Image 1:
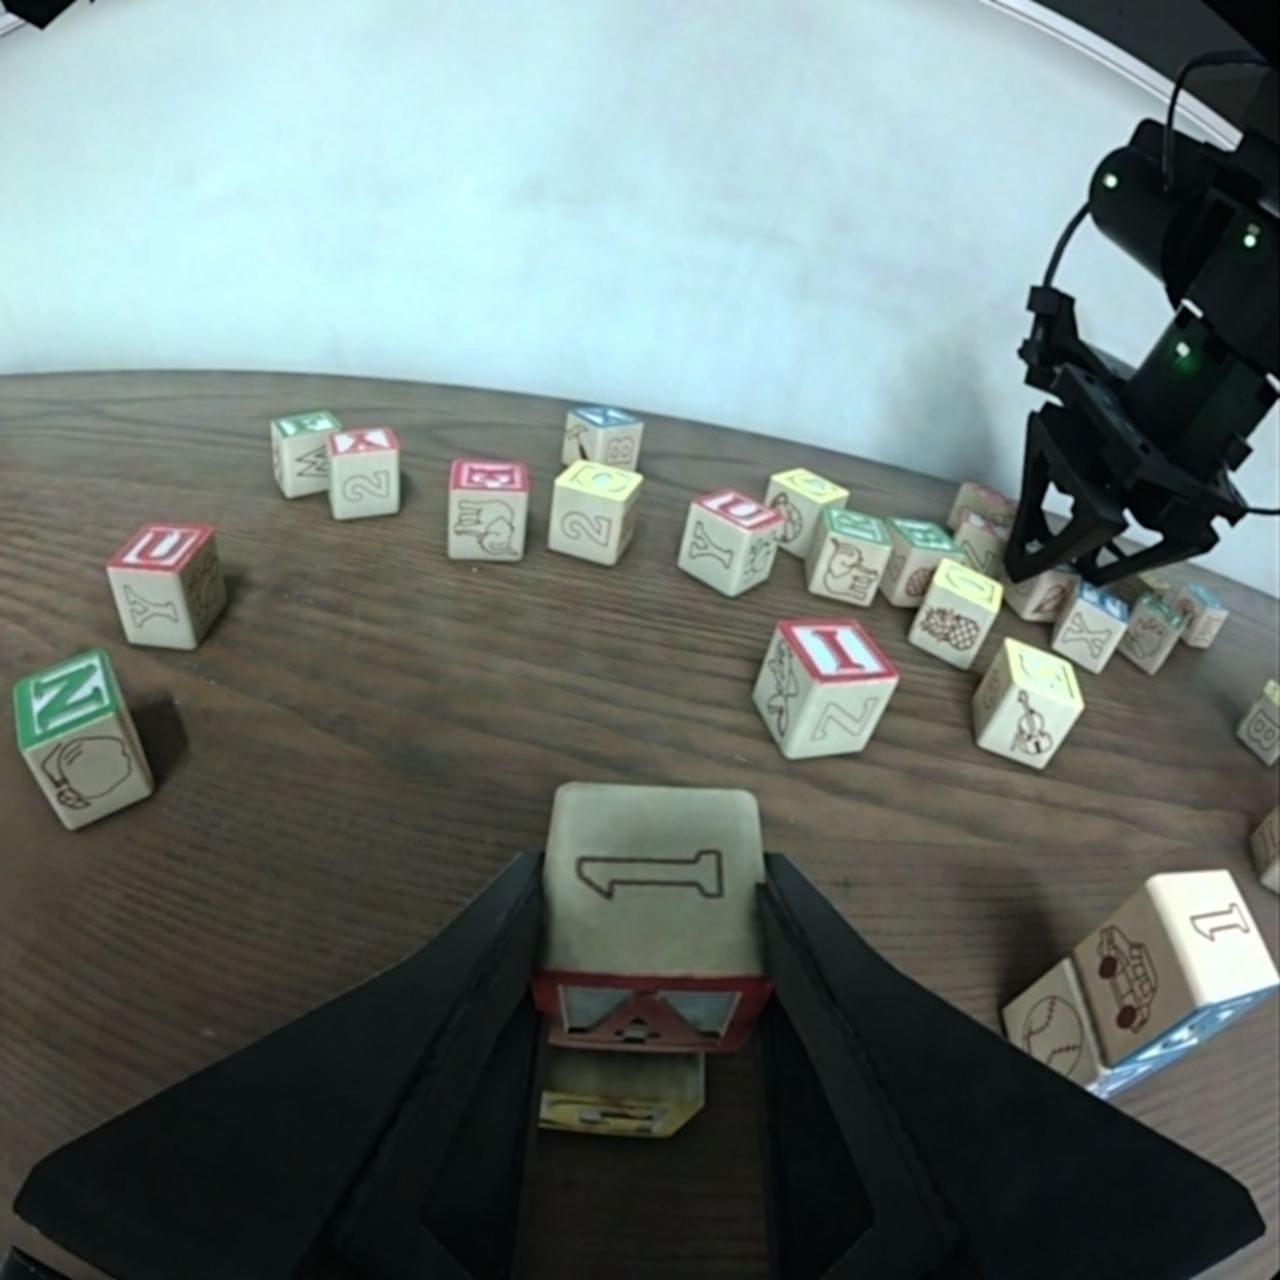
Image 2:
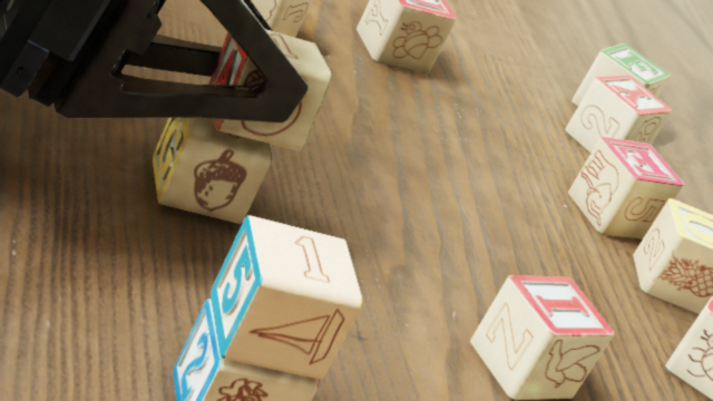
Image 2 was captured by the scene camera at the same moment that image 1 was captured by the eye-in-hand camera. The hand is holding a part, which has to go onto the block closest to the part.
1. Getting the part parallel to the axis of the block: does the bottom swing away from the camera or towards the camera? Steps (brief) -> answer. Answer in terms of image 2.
Bottom at (252, 124)
30 mm back along its center line: (282, 46)
If it were straight, that would be at (285, 51)
The difference has a component of 4.5 px away from the camera
At about 1.26 px/mm, that's 4.5 / 1.26 = 3.6 mm
Its top leans asin(3.6 / 30) = 7° that way, so its bottom points towards the camera
=> Away
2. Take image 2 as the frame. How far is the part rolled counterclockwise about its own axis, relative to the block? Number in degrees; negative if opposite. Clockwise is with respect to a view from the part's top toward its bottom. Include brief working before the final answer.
Across its bottom, its midline runs from (210, 114) to (292, 135)
Matched to the block, that would run from (210, 114) to (292, 135)
So it's rolled about 0°
=> 0
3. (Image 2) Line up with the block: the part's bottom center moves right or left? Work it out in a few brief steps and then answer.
Bottom at (252, 124), block at (226, 123)
Gap along the axis ≈ 4.1 mm
Pushed straight on, it lands at (247, 134)
Its miss has a component of 23.6 px right
Scale that way ≈ 2.94 px/mm
Offset = 23.6 / 2.94 = 8.0 mm
=> Left
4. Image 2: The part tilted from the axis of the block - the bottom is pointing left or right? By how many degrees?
Right, 3 deg
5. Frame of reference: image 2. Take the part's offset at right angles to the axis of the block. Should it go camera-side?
No.
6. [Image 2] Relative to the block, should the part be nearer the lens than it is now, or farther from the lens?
Farther
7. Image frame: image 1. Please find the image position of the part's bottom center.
(645, 967)
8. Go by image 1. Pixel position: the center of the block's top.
(616, 1012)
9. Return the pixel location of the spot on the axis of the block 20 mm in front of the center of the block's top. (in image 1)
(637, 963)
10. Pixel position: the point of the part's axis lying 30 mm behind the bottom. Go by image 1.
(655, 872)
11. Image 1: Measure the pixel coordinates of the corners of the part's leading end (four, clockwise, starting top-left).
(567, 887), (728, 894), (736, 1053), (548, 1045)
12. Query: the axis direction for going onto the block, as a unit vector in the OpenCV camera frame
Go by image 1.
[-0.17, 0.79, 0.58]
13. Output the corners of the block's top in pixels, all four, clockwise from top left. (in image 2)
(180, 89), (262, 111), (274, 157), (188, 134)
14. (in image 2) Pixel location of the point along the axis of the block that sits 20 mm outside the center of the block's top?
(248, 75)
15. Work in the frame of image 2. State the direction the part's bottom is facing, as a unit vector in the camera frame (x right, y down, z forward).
[-0.36, 0.85, 0.37]
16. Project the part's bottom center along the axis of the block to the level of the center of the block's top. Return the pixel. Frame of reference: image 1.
(641, 977)
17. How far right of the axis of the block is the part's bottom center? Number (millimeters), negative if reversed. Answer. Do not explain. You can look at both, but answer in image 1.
1.5
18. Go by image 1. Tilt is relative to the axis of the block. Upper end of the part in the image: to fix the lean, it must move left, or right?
right
